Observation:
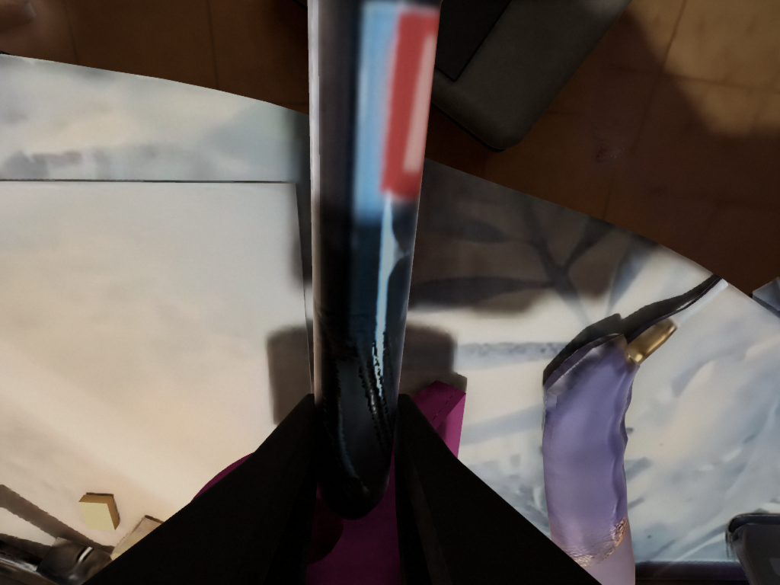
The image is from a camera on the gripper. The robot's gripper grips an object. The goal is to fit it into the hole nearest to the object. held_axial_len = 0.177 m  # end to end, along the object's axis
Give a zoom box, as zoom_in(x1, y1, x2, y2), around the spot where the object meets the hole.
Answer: zoom_in(180, 160, 580, 560)
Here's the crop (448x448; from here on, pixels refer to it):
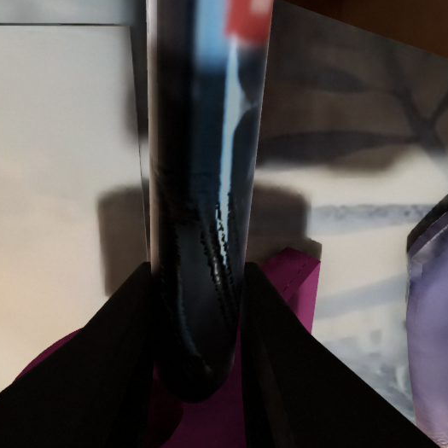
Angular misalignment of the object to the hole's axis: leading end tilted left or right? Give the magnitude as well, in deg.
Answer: 1° left
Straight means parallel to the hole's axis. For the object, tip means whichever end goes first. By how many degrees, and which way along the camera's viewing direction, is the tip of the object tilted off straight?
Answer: 2° away from the camera
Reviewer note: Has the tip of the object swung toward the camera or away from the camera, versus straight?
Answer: The tip has swung 2° away from the camera.
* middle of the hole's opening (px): (141, 412)
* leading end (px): (192, 375)
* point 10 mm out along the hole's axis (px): (139, 382)
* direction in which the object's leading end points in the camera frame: [-0.05, 0.89, 0.46]
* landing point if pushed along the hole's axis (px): (192, 411)
